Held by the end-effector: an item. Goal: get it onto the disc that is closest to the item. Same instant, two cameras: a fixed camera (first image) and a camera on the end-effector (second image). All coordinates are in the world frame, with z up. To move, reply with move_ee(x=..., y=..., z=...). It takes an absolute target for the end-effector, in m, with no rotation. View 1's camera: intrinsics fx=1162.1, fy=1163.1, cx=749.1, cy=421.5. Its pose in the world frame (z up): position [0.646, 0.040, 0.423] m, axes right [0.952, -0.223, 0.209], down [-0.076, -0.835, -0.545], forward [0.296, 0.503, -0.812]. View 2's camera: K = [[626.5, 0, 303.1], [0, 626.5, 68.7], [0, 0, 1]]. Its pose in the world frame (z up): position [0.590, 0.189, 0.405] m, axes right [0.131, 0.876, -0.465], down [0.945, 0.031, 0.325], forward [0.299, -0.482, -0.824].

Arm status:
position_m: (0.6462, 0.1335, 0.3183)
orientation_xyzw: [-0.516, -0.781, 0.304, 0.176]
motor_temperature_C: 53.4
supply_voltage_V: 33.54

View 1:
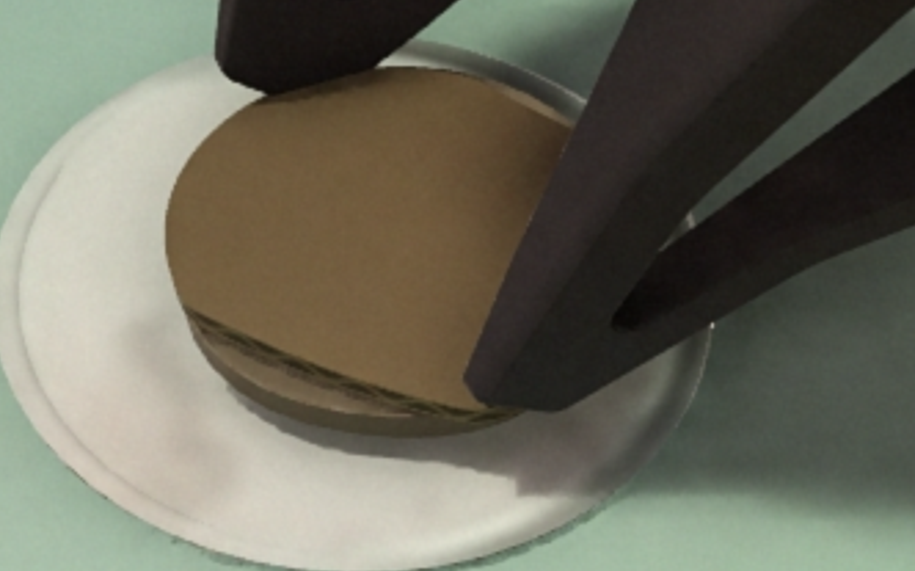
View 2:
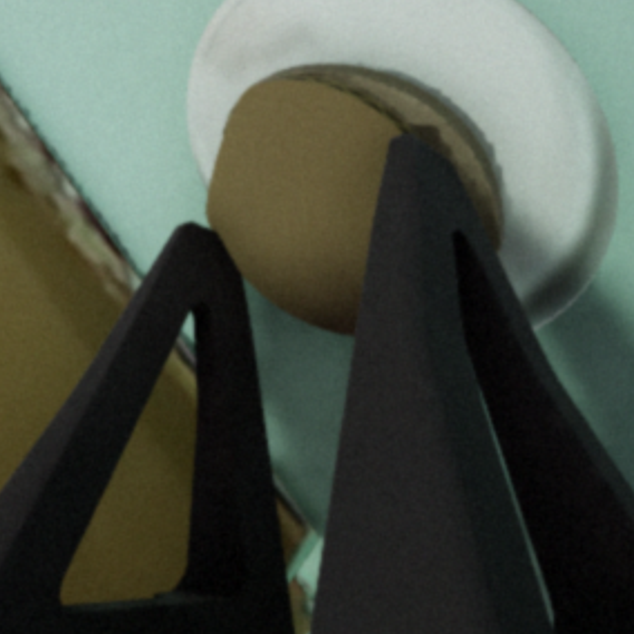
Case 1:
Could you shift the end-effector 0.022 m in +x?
move_ee(x=0.6682, y=0.1335, z=0.3183)
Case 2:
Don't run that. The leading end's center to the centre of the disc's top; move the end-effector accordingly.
move_ee(x=0.6457, y=0.1381, z=0.3168)
